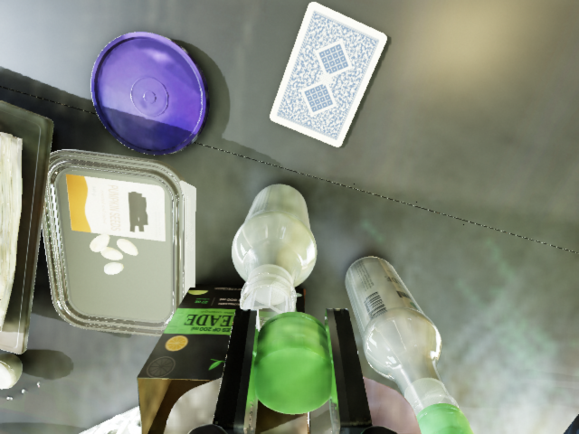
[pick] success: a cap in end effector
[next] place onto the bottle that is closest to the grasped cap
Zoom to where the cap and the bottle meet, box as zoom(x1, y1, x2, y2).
zoom(200, 260, 360, 420)
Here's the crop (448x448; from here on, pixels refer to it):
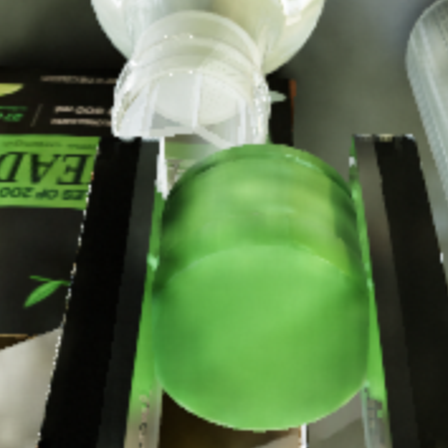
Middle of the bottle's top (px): (182, 185)
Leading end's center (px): (260, 228)
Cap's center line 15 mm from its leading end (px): (261, 326)
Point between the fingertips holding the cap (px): (260, 187)
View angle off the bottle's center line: 38°
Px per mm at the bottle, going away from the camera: 6.1
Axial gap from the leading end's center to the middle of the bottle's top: 12.7 mm
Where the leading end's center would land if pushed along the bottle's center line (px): (260, 164)
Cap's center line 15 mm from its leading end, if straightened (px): (261, 326)

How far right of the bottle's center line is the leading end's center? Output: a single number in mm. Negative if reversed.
10.6

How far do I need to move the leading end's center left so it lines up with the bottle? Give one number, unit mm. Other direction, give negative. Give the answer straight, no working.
10.6

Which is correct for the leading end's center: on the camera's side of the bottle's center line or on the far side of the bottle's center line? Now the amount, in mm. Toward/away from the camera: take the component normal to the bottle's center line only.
Camera's side, 4.2 mm

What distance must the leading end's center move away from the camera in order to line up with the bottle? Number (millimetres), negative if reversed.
4.2
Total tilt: 0°
